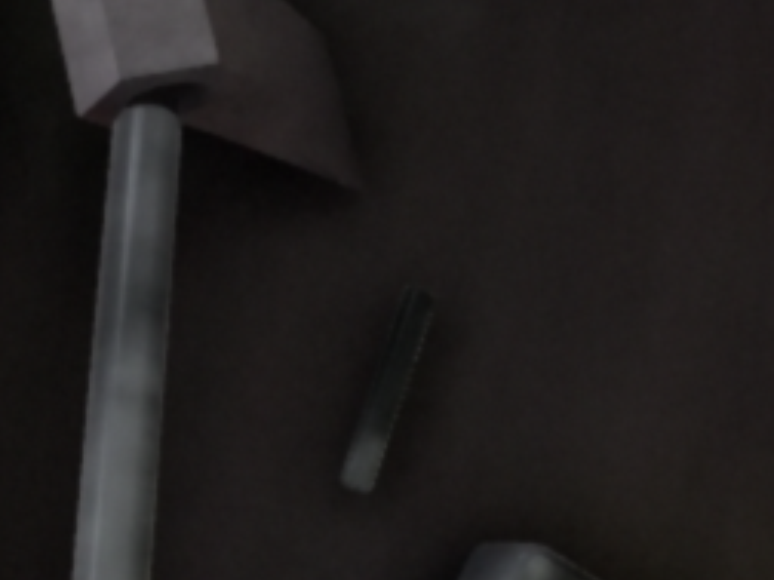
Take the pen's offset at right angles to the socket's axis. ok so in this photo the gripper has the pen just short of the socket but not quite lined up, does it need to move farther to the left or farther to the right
farther to the right
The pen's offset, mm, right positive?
-2.5 mm
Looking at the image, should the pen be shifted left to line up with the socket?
No
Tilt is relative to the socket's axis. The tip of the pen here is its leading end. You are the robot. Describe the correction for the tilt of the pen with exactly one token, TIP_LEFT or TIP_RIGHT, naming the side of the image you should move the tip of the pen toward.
TIP_LEFT
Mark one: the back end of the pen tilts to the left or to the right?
left
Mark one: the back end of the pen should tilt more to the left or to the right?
right
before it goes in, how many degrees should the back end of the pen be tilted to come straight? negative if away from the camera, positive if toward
-15.0°
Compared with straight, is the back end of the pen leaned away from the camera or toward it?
Toward the camera
